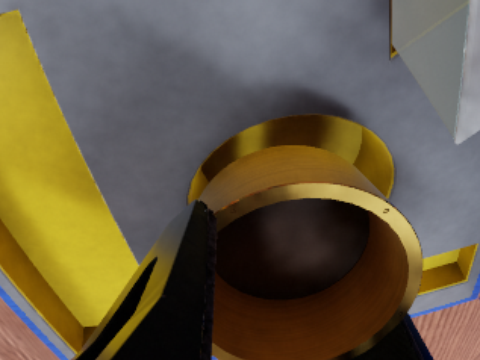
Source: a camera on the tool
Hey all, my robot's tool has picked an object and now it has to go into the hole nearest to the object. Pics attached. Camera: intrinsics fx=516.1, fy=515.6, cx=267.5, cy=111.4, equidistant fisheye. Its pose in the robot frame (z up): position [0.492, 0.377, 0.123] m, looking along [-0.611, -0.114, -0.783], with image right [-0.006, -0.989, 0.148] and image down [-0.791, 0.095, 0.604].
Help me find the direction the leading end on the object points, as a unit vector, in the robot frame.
[-0.28, -0.05, -0.96]
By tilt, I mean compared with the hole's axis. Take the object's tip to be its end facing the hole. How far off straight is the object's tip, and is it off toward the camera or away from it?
16°, away from the camera
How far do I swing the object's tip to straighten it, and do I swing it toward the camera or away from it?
16°, toward the camera
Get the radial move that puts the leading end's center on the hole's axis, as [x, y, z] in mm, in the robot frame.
[0.4, -3.9, 0.0]
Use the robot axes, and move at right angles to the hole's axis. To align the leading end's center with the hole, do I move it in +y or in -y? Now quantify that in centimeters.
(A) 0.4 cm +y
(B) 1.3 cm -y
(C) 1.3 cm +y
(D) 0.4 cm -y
D
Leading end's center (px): x=286, y=229
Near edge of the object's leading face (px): x=265, y=146
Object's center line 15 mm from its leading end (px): x=294, y=263
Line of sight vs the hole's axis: 49°
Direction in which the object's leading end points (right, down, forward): [-0.09, -0.36, 0.93]
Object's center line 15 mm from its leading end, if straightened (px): x=296, y=274
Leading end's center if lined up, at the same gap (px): x=300, y=226
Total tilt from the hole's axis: 16°
